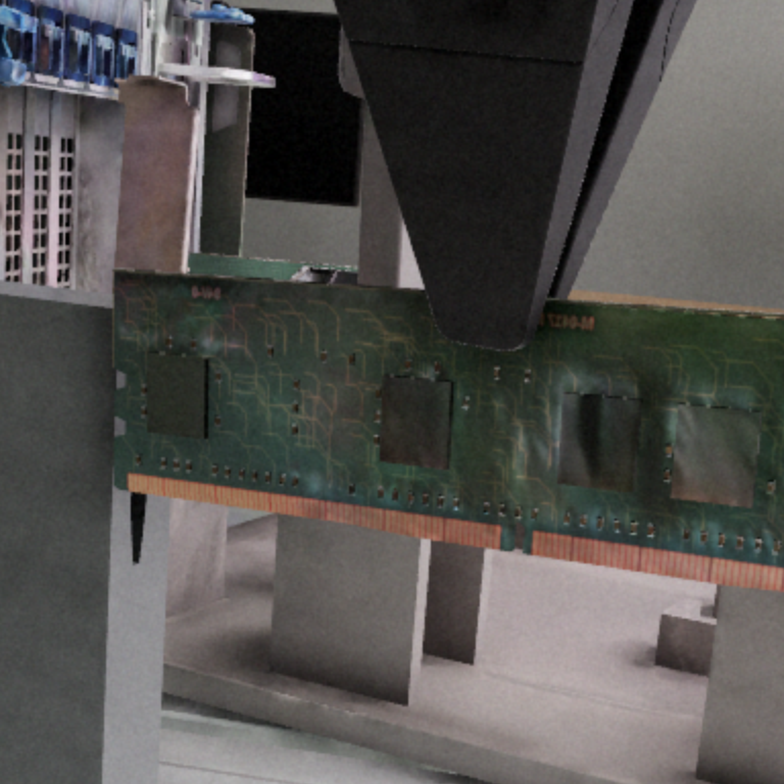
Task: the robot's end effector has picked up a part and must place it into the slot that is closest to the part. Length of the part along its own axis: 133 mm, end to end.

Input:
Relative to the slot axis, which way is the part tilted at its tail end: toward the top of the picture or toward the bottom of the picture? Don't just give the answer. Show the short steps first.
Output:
Leading end at (115, 380)
50 mm back along its center line: (442, 416)
If it were straight, that would be at (451, 429)
The difference has a component of 11.3 px toward the top of the picture
At about 7.95 px/mm, that's 11.3 / 7.95 = 1.4 mm
Its tail end leans asin(1.4 / 50) = 2° that way, so its leading end points toward the bottom of the picture
Answer: up

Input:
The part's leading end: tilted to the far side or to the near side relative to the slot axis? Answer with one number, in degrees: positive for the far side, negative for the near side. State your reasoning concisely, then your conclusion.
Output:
Leading end at (115, 380)
50 mm back along its center line: (442, 416)
If it were straight, that would be at (451, 429)
The difference has a component of 9.6 px to the near side
At about 2.65 px/mm, that's 9.6 / 2.65 = 3.6 mm
Its tail end leans asin(3.6 / 50) = 4° that way, so its leading end points to the far side
Answer: 4

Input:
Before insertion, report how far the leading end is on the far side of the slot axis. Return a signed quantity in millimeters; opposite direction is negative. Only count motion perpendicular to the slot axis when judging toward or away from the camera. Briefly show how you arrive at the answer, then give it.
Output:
Leading end at (115, 380), slot at (140, 461)
Gap along the axis ≈ 3.5 mm
Pushed straight in, it lands at (94, 376)
Its miss has a component of 58.2 px to the near side
Scale that way ≈ 3.7 px/mm
Offset = 58.2 / 3.7 = 15.7 mm
Answer: -15.7
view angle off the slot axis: 59°
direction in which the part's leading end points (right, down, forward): [-0.90, -0.13, 0.42]
